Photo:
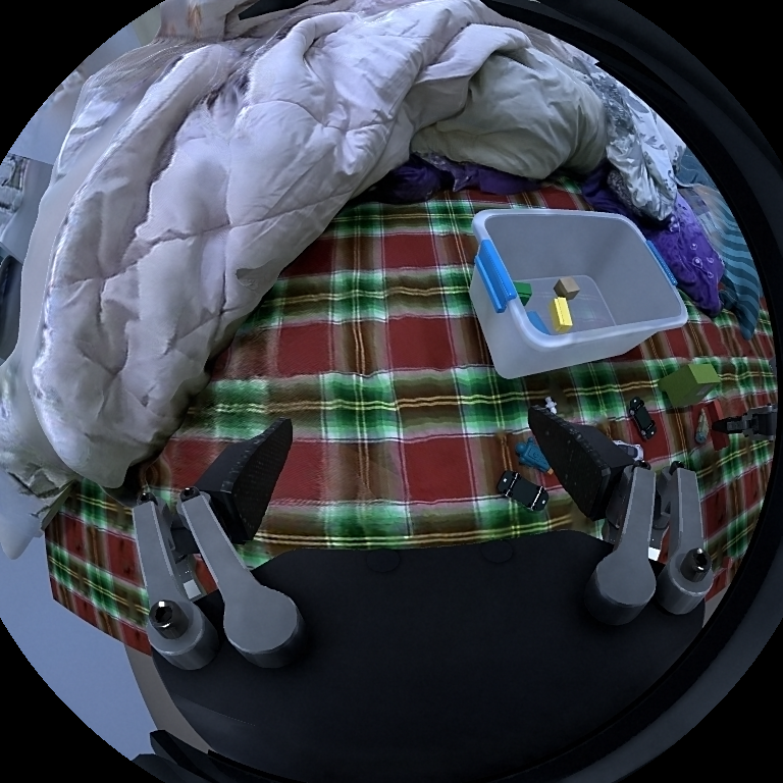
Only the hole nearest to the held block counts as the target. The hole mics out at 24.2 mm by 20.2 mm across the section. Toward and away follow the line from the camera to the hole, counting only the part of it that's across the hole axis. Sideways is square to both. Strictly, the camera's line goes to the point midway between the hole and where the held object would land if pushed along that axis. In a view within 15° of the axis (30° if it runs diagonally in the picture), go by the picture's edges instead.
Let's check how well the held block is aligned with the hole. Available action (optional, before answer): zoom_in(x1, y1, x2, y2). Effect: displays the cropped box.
zoom_in(660, 360, 770, 470)
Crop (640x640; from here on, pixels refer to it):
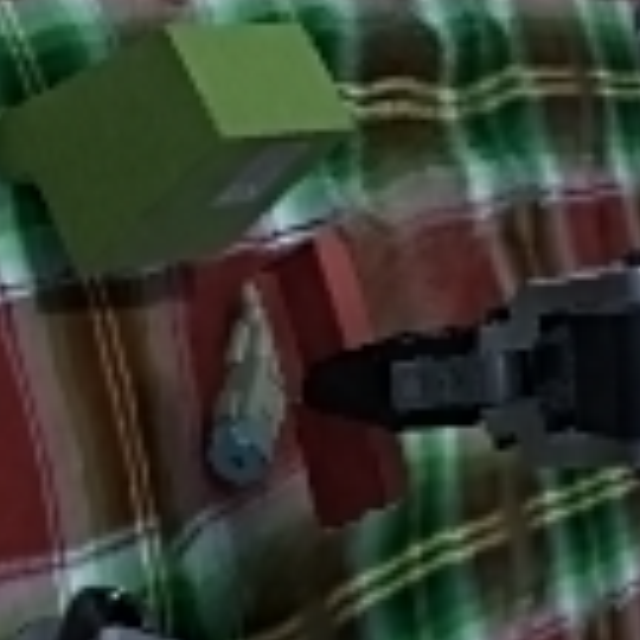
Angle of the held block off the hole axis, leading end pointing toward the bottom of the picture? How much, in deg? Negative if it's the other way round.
-8
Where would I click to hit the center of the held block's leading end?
[298, 251]
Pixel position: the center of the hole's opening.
[261, 174]
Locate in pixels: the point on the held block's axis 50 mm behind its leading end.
[353, 447]
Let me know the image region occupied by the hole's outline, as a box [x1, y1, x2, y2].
[213, 144, 307, 203]
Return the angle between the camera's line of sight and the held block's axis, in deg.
81°
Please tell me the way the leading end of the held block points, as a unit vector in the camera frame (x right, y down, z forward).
[-0.03, -0.91, 0.41]
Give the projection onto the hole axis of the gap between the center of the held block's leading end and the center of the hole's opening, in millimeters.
23.2 mm
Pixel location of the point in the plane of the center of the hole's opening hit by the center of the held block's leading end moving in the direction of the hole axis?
[260, 171]
